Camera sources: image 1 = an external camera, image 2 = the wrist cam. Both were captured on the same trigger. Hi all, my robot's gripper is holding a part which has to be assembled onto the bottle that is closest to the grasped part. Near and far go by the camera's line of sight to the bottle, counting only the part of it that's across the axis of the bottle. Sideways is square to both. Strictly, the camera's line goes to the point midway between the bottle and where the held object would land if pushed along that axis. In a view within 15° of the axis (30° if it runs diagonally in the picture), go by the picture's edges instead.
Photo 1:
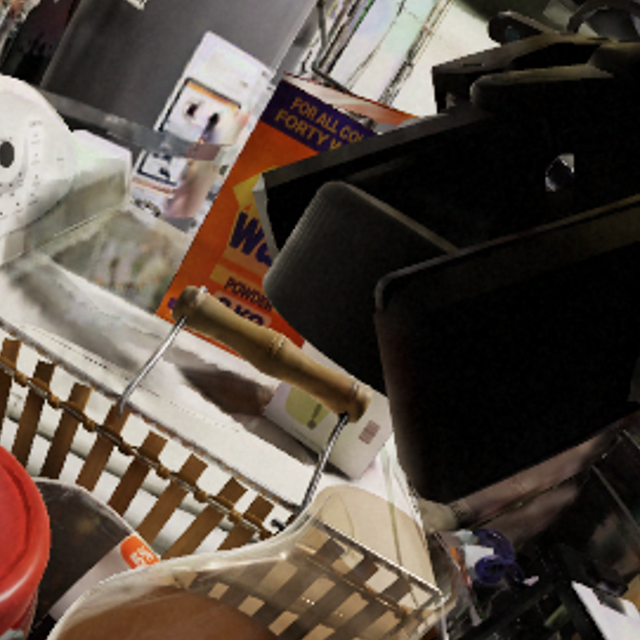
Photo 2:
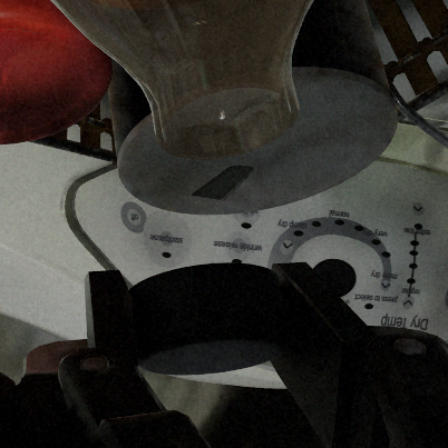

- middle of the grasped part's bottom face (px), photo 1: (376, 346)
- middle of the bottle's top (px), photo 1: (388, 547)
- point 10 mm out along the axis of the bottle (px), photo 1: (431, 498)
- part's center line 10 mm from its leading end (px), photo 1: (423, 273)
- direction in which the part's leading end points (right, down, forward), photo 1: [-0.45, 0.79, 0.40]
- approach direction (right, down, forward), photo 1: [-0.47, 0.79, 0.39]
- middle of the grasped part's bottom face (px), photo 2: (200, 289)
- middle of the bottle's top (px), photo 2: (226, 125)
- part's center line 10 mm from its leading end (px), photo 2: (206, 338)
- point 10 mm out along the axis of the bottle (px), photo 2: (234, 172)
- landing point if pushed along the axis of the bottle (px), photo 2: (184, 177)
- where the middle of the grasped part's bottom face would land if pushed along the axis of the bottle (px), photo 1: (268, 500)

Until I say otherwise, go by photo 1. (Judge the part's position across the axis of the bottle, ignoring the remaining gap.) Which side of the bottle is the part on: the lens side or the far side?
the lens side

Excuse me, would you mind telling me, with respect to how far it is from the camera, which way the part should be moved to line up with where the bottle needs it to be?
Farther from the camera

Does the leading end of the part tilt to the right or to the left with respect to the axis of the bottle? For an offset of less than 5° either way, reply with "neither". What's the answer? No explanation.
neither

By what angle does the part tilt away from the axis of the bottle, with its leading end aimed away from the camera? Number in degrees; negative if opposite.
+1

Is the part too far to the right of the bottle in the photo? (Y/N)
N

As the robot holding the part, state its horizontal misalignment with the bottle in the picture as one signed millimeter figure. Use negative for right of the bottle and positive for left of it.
+17 mm

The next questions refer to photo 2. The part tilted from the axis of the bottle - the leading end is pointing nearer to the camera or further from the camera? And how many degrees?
nearer, 1°

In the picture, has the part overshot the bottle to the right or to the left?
It has overshot to the left.
